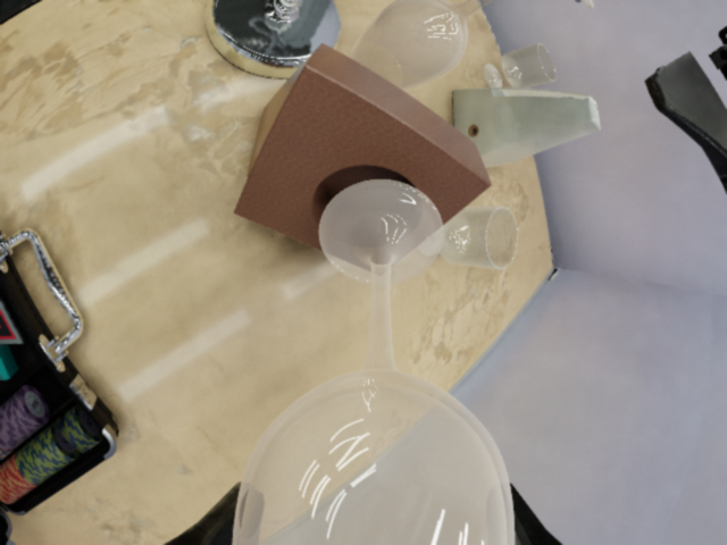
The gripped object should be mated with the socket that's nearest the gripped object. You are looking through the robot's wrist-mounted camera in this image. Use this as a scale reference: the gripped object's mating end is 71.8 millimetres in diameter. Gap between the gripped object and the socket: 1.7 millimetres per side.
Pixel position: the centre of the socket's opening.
[366, 211]
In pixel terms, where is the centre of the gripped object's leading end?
[381, 235]
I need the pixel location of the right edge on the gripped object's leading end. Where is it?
[441, 238]
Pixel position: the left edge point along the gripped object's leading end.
[319, 233]
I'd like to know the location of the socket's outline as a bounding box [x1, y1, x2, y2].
[311, 165, 422, 247]
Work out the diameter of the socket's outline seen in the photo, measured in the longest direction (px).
111 px
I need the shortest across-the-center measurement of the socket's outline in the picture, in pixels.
82 px
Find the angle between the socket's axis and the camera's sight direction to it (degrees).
43°
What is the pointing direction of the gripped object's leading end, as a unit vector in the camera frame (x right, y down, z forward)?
[0.05, -0.63, 0.77]
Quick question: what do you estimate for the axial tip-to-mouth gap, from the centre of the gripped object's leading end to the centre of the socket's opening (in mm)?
32.2 mm
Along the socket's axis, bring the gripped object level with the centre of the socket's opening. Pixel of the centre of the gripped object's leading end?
[381, 199]
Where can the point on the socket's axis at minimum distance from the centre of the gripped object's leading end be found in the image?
[364, 247]
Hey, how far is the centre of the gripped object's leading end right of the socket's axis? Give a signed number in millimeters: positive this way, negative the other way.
9.5
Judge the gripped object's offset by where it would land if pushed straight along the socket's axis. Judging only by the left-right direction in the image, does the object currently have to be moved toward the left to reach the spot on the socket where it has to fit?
Yes
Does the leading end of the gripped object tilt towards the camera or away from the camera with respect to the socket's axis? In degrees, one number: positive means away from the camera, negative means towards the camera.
14
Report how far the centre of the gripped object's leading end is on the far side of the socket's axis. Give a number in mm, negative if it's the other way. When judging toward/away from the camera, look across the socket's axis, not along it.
-10.9
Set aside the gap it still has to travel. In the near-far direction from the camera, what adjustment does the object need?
Move it farther from the camera.
